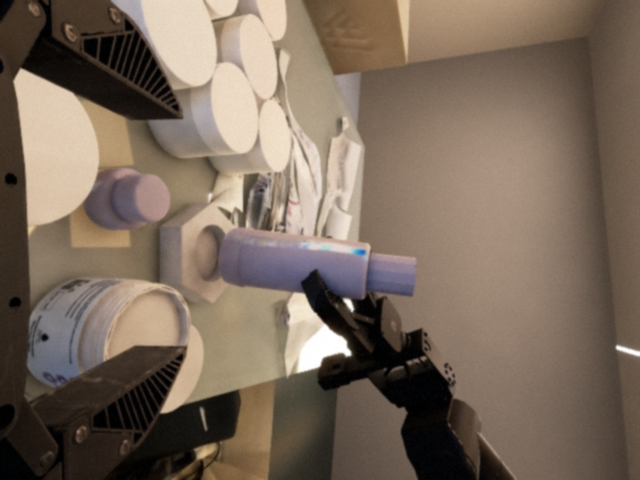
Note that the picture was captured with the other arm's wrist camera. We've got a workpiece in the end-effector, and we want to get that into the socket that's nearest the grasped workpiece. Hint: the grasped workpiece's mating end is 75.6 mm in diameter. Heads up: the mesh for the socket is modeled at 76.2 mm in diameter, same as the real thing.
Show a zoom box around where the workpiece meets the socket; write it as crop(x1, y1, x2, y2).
crop(80, 70, 390, 380)
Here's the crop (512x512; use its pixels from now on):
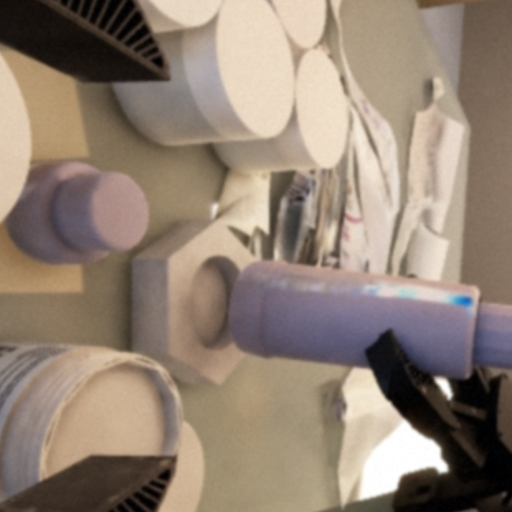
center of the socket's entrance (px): (219, 302)
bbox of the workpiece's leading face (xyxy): [226, 263, 266, 349]
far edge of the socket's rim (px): (246, 303)
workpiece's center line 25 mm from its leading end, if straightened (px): (275, 307)
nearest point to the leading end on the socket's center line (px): (250, 303)
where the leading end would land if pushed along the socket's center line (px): (217, 305)

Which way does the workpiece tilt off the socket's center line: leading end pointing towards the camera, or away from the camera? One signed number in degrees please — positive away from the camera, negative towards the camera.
-8.8

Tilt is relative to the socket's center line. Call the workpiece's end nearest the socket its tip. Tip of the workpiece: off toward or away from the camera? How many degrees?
Toward, 8.8°

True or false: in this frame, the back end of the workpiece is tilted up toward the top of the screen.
False

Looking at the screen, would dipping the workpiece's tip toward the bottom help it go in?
Yes

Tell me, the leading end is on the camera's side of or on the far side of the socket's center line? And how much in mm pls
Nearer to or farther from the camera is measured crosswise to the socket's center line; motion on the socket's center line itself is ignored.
camera's side, 2.8 mm
